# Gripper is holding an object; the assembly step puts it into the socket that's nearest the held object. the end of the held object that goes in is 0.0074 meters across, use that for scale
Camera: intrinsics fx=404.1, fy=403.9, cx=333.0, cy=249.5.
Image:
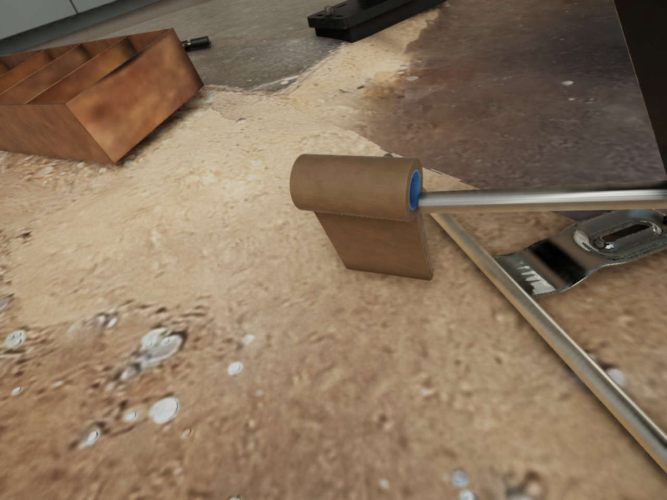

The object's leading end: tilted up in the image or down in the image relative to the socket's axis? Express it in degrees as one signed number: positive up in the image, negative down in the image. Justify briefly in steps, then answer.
Leading end at x=417, y=202
50 mm back along its center line: x=587, y=197
If it were straight, that would be at x=584, y=216
The difference has a component of 19.7 px up in the image
At about 3.49 px/mm, that's 19.7 / 3.49 = 5.6 mm
Its back end leans asin(5.6 / 50) = 6° that way, so its leading end points down in the image
Final answer: -6

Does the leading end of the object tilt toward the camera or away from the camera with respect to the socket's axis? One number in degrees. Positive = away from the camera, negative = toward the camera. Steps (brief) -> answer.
If it were straight, the object would be seen about 76° from end-on
It's seen about 71° from end-on
Its back end leans 76 - 71 = 5° toward the camera, so its leading end points away from the camera
Final answer: +5
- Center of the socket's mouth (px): x=414, y=190
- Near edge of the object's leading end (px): x=414, y=202
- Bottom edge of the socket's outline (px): x=412, y=208
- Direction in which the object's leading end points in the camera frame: [-0.86, -0.03, 0.51]
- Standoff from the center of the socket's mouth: 1.6 mm
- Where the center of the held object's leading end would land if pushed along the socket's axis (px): x=413, y=202
